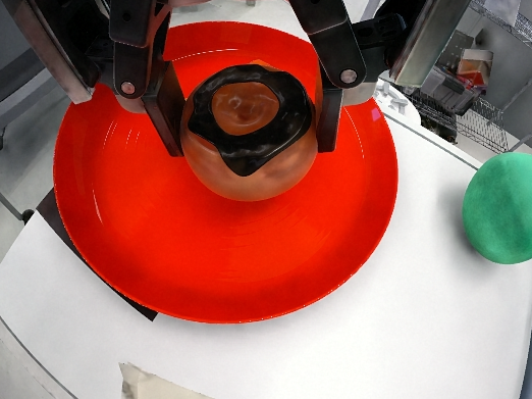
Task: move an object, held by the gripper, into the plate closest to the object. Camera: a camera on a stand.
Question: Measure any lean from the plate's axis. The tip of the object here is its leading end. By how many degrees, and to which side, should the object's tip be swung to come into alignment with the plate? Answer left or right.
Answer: 12 degrees, left
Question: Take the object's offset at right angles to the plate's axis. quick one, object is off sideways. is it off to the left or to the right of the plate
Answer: to the right
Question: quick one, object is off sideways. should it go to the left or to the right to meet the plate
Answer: to the left
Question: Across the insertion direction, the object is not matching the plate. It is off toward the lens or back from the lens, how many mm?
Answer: Toward the lens, 14.4 mm.
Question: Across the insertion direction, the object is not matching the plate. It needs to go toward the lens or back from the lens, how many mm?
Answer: Back from the lens, 14.4 mm.
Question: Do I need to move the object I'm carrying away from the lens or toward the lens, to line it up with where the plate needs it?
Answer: I need to move it away from the lens.
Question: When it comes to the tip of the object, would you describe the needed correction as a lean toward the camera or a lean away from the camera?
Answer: Away
